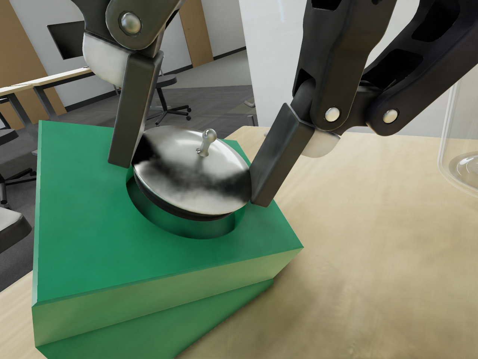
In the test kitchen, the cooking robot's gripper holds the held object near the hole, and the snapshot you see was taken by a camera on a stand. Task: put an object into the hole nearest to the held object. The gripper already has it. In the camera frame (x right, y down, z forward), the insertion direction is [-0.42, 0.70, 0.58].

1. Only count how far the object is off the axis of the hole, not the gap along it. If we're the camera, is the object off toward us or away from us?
toward us
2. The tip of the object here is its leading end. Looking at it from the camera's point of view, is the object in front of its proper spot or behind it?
front
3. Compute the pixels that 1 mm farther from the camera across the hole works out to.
1.5
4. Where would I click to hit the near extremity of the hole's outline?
(170, 232)
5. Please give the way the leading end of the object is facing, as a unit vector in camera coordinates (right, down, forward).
[-0.41, 0.70, 0.58]
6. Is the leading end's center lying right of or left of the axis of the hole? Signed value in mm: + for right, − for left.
-1.4
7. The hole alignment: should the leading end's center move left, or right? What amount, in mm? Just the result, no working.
Right, 1.4 mm
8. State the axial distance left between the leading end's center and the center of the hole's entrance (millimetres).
8.2 mm
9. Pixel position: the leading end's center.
(191, 177)
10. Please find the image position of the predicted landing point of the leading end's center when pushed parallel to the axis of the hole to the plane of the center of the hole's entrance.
(185, 190)
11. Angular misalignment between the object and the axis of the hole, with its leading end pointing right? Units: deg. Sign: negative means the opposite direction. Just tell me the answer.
0.5
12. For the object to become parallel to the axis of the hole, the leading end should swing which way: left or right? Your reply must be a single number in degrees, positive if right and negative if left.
-0.5
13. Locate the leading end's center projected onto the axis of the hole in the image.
(196, 174)
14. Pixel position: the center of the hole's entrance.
(190, 187)
